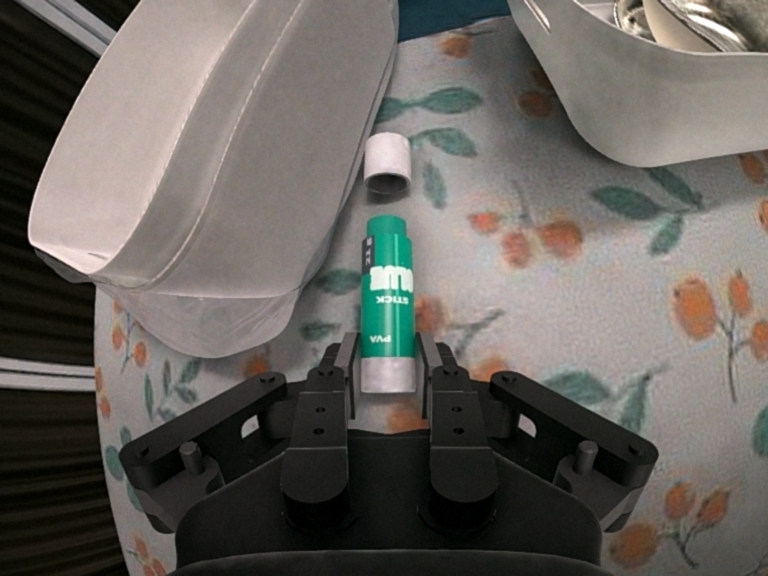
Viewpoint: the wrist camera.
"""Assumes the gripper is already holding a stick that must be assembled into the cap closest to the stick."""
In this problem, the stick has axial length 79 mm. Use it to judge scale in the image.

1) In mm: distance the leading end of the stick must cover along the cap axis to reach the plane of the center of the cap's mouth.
23.1 mm
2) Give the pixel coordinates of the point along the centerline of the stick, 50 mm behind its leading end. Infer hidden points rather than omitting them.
(387, 326)
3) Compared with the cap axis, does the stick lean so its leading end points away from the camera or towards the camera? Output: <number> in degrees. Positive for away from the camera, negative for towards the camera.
+4
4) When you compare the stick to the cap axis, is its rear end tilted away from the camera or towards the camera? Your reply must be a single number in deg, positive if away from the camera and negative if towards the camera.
-4
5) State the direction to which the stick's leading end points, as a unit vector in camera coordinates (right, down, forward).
[-0.01, -0.96, 0.27]
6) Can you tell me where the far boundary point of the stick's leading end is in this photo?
(386, 232)
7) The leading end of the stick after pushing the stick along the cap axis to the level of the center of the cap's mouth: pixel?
(387, 181)
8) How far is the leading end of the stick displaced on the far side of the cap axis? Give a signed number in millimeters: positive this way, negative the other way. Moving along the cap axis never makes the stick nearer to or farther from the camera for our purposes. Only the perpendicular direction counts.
-2.2
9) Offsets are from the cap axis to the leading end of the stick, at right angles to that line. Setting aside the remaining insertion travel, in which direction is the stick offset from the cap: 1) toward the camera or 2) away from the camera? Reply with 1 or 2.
1
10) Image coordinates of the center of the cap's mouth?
(387, 183)
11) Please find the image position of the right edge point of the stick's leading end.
(406, 223)
